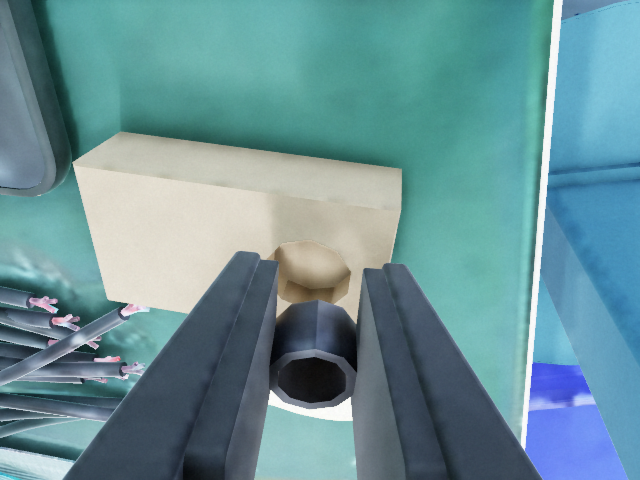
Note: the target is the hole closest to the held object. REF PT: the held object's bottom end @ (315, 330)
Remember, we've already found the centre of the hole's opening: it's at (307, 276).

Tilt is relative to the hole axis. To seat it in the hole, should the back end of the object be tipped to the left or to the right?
left
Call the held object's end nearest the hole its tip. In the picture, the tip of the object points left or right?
left
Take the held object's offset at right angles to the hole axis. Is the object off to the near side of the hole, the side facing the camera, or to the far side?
far
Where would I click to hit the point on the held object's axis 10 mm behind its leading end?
(312, 377)
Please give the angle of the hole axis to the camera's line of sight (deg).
39.2
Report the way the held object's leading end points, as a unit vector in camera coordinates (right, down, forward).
[0.03, -0.56, 0.83]
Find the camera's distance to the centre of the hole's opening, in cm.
8.7 cm
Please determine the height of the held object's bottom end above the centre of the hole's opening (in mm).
11.5
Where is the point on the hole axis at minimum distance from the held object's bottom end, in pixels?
(295, 316)
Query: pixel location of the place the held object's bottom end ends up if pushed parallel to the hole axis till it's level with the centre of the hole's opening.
(324, 289)
